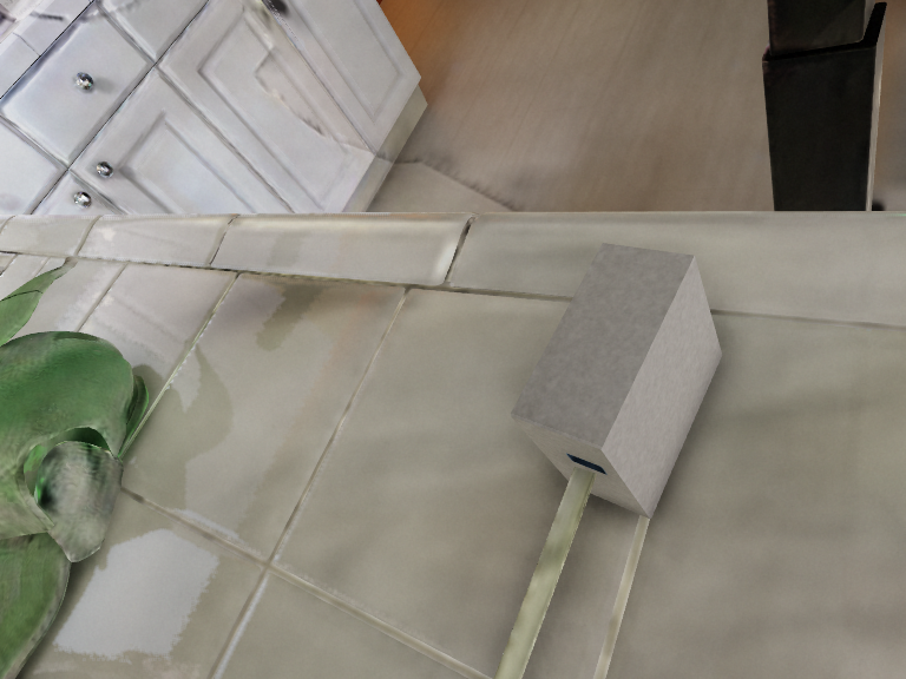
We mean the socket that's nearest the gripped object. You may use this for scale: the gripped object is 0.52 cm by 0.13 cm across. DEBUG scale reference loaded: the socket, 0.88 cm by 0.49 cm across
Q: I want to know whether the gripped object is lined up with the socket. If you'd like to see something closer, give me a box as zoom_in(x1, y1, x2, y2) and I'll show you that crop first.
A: zoom_in(490, 440, 650, 600)
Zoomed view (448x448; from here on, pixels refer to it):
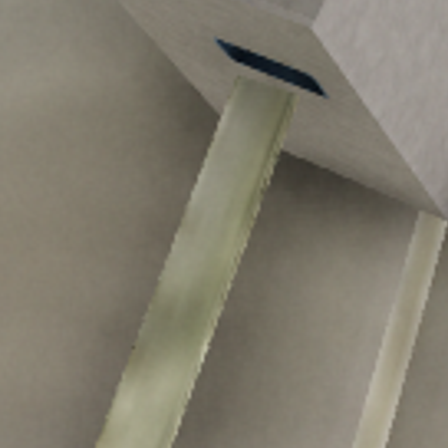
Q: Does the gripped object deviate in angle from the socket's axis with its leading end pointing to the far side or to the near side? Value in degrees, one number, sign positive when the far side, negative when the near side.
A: -1
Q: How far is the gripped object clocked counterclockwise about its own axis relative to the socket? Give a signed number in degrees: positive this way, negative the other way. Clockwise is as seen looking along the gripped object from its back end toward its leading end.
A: -4
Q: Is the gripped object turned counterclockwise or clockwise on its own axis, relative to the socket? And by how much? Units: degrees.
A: Clockwise, 4°
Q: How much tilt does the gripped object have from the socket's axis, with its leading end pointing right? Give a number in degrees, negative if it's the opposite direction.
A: -5
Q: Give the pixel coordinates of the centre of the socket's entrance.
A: x=270, y=67
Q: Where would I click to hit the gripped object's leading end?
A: x=268, y=86
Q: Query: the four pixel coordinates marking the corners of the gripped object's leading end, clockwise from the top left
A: x=236, y=73, x=296, y=94, x=300, y=98, x=240, y=78
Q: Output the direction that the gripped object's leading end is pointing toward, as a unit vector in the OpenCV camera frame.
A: [0.41, -0.86, 0.30]
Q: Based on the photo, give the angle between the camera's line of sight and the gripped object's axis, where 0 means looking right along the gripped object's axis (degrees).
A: 79°
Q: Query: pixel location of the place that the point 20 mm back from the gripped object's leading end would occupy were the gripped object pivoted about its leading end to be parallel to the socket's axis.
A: x=156, y=316
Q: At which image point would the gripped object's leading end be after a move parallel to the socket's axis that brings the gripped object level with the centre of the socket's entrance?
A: x=276, y=70
